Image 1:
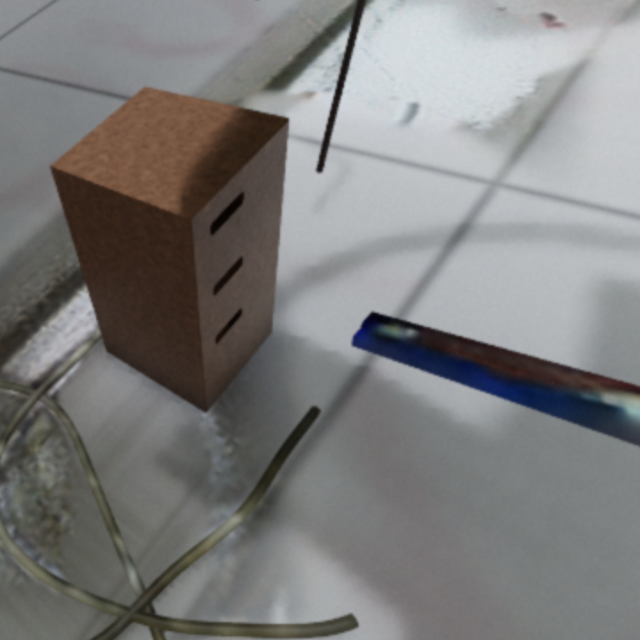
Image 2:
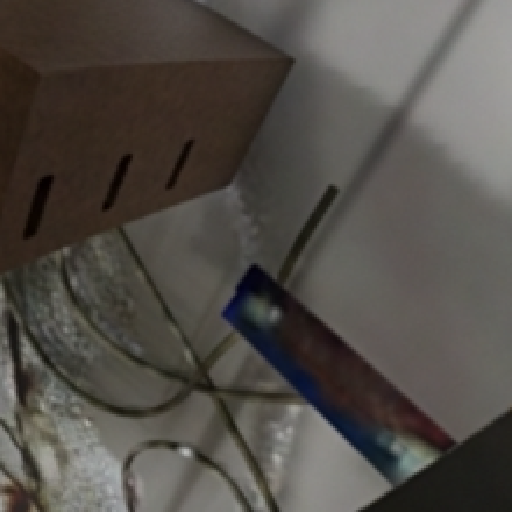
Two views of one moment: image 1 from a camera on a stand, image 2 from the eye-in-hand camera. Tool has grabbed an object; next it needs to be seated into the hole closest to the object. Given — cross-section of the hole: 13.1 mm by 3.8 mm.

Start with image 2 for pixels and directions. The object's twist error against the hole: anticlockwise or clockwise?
The twist error is clockwise.
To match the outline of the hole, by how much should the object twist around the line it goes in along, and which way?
Anticlockwise, 15°.
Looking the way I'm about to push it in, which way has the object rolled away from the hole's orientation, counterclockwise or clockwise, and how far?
Clockwise, 15°.
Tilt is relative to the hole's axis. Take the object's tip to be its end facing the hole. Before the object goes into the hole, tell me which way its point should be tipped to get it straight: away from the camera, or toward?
Toward
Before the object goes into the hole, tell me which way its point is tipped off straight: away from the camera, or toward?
Away
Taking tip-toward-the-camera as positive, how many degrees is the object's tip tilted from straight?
-8 degrees
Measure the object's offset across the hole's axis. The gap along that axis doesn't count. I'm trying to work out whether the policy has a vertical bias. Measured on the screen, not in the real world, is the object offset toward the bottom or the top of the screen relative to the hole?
Bottom
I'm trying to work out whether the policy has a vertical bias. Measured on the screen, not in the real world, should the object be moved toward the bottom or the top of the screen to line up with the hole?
Top
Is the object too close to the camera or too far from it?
Too close
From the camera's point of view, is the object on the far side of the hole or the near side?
The near side
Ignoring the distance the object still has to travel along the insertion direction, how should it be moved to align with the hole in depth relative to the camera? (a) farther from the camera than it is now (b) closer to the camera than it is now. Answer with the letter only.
a
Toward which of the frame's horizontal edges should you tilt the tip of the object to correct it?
Toward the bottom edge
